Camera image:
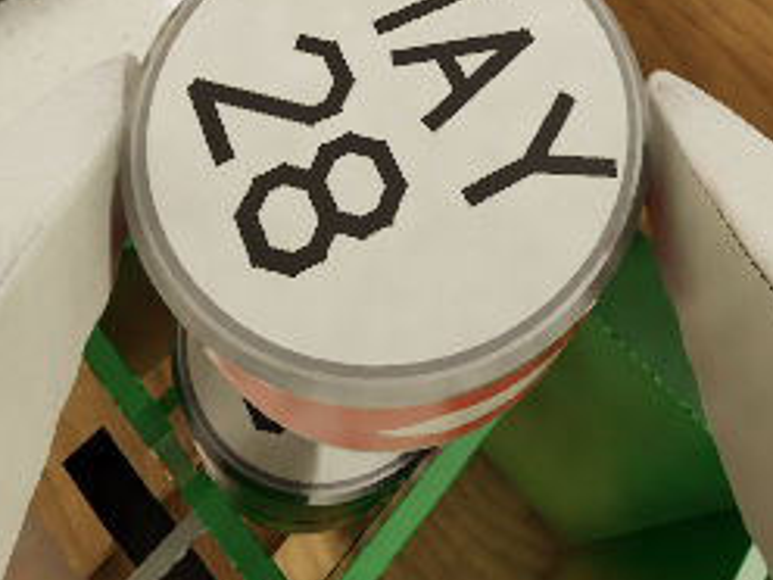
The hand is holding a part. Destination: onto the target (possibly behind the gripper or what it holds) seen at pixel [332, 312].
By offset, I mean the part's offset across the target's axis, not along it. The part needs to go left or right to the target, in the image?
Left

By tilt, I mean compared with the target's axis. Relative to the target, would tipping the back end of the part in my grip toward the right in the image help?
Yes

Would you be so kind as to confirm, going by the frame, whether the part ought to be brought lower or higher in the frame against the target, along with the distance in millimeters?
Lower, 1 mm

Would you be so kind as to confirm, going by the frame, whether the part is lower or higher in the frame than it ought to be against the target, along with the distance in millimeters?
Higher, 1 mm

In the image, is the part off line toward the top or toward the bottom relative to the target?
Toward the top
